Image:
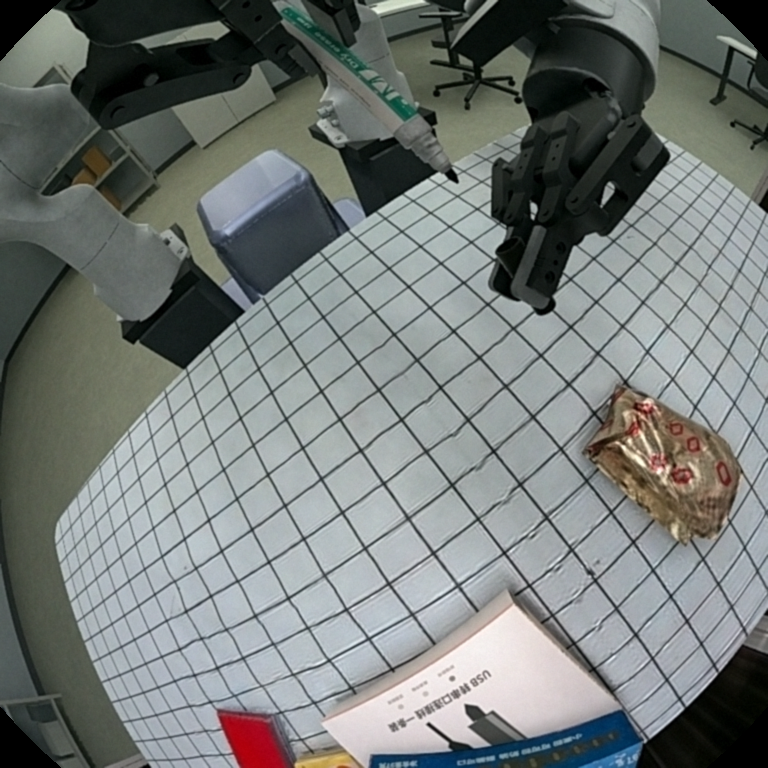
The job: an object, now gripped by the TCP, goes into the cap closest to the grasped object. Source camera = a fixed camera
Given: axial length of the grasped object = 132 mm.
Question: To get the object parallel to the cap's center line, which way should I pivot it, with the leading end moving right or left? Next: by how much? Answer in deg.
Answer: left, 1°
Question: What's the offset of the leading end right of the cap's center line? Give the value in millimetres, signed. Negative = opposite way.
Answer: -1.8
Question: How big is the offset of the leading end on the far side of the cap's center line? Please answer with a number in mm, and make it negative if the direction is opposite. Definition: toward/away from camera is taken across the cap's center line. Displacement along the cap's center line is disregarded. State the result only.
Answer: -2.8
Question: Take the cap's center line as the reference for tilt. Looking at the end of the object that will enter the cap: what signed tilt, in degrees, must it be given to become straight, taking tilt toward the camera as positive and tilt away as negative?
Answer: -2°
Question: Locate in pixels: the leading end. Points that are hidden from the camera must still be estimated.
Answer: (458, 183)
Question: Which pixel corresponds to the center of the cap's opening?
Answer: (507, 245)
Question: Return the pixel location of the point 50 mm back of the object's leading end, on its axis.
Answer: (386, 105)
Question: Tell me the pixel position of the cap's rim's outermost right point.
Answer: (517, 238)
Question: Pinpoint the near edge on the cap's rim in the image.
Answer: (509, 248)
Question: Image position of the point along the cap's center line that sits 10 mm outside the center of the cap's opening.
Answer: (496, 229)
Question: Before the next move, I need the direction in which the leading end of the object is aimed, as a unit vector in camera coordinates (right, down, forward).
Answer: [0.66, 0.65, 0.38]
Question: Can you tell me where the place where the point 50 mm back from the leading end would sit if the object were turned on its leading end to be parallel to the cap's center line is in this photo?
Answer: (388, 103)
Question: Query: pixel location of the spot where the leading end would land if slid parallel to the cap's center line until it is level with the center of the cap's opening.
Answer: (505, 248)
